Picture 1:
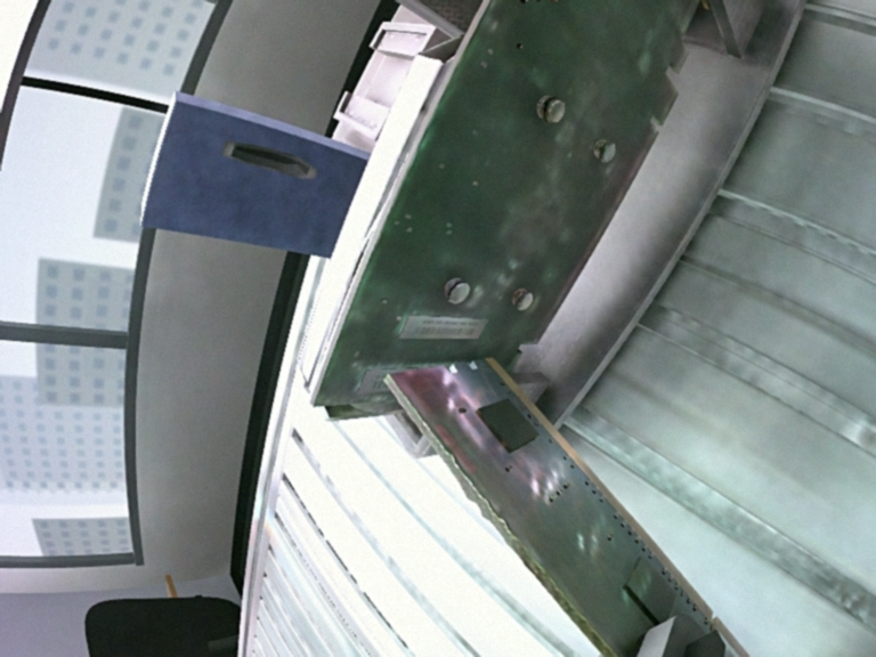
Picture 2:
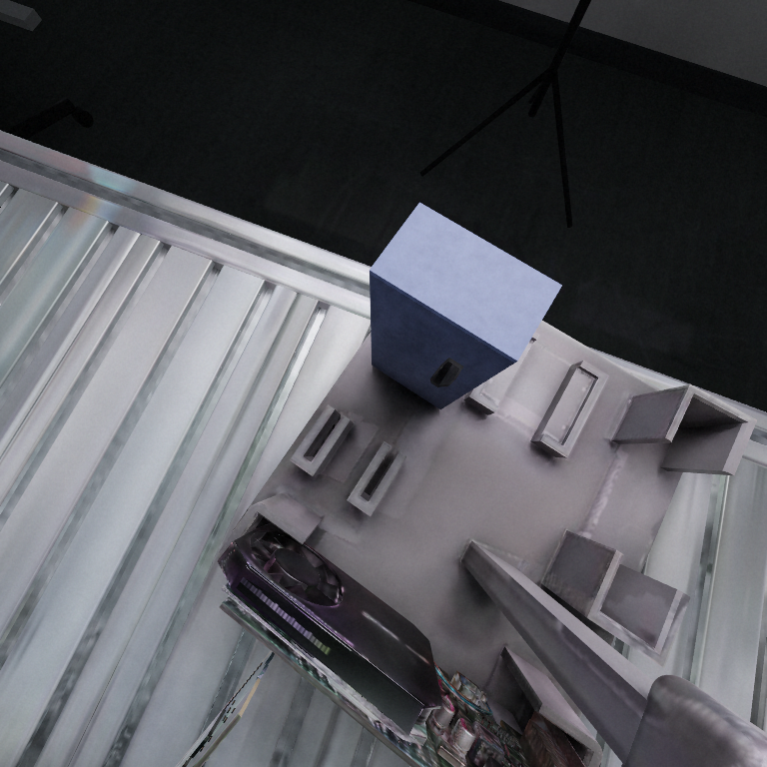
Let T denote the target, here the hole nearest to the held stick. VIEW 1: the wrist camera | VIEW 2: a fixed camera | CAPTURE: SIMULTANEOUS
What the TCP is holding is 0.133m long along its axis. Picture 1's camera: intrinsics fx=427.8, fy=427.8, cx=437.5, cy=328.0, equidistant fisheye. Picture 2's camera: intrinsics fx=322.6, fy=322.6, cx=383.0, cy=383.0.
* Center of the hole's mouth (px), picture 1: [272, 159]
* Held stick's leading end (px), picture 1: [446, 366]
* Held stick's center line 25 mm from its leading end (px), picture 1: [536, 475]
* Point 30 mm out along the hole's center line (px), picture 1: [291, 183]
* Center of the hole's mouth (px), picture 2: [445, 376]
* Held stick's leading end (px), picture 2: [261, 674]
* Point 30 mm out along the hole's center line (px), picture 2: [408, 434]
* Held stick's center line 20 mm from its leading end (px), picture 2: [225, 719]
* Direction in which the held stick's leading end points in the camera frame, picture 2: [0.64, -0.77, 0.02]
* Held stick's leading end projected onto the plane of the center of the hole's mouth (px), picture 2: [449, 377]
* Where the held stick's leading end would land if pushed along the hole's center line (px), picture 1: [270, 155]
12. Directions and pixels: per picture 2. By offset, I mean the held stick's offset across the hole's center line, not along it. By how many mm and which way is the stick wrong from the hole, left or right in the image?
2 mm right
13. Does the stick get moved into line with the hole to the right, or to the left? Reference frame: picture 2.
left
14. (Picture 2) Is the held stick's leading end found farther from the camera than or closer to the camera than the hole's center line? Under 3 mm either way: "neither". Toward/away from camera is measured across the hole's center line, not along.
neither
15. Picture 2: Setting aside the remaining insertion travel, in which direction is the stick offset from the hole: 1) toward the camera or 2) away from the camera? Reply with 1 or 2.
1
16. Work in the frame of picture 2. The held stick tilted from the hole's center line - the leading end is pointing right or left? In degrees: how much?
7° right
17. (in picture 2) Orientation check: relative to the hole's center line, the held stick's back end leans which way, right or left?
Left
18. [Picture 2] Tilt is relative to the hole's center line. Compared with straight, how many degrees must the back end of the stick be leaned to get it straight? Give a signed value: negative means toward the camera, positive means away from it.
-9°
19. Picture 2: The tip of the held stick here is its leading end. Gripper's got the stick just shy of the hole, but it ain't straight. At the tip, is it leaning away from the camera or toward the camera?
Toward
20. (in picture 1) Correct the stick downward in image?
Yes
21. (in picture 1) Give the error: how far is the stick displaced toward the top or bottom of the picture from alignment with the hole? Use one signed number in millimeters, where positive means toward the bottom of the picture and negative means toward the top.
-2 mm
